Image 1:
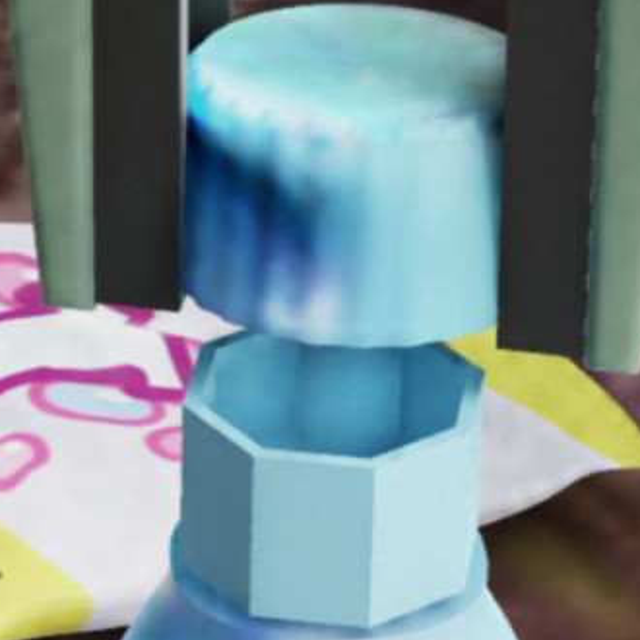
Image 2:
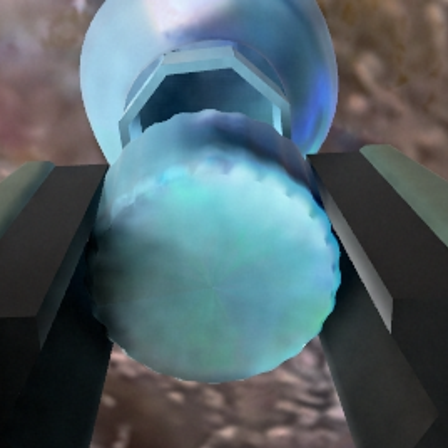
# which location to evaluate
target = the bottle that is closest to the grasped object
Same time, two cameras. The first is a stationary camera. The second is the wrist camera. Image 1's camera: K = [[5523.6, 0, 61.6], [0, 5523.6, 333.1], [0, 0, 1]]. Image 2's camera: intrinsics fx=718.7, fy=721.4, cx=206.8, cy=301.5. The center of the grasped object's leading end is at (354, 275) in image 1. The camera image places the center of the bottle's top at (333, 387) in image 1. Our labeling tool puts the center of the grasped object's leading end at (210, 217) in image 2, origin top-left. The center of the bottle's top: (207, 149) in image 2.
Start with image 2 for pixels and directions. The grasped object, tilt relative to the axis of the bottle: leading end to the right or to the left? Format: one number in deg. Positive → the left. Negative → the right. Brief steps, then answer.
Leading end at (210, 217)
10 mm back along its center line: (212, 250)
If it were straight, that would be at (210, 241)
The difference has a component of 1.4 px to the right
At about 7.65 px/mm, that's 1.4 / 7.65 = 0.2 mm
Its back end leans asin(0.2 / 10) = 1° that way, so its leading end points to the left
Answer: 1
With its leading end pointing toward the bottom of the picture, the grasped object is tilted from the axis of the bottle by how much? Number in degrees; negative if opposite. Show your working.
Leading end at (210, 217)
10 mm back along its center line: (212, 250)
If it were straight, that would be at (210, 241)
The difference has a component of 8.6 px toward the bottom of the picture
At about 7.23 px/mm, that's 8.6 / 7.23 = 1.2 mm
Its back end leans asin(1.2 / 10) = 7° that way, so its leading end points toward the top of the picture
Answer: -7
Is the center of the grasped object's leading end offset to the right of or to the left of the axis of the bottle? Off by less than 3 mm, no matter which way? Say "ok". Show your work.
Leading end at (210, 217), bottle at (207, 149)
Gap along the axis ≈ 6.4 mm
Pushed straight on, it lands at (210, 204)
Its miss has a component of 2.8 px to the right
Scale that way ≈ 6.73 px/mm
Offset = 2.8 / 6.73 = 0.4 mm
Answer: ok
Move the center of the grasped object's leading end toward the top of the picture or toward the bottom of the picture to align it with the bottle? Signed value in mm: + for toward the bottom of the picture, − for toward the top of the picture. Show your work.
Leading end at (210, 217), bottle at (207, 149)
Gap along the axis ≈ 6.4 mm
Pushed straight on, it lands at (210, 204)
Its miss has a component of 54.8 px toward the bottom of the picture
Scale that way ≈ 6.62 px/mm
Offset = 54.8 / 6.62 = 8.3 mm
Answer: -8.3
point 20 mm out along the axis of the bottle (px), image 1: (340, 182)
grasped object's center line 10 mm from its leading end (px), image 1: (359, 167)
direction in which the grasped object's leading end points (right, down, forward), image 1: [-0.02, 0.92, 0.40]
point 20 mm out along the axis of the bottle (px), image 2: (207, 187)
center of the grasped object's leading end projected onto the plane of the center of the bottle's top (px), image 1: (352, 339)
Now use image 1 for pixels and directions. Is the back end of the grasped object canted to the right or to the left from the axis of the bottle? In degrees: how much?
0°
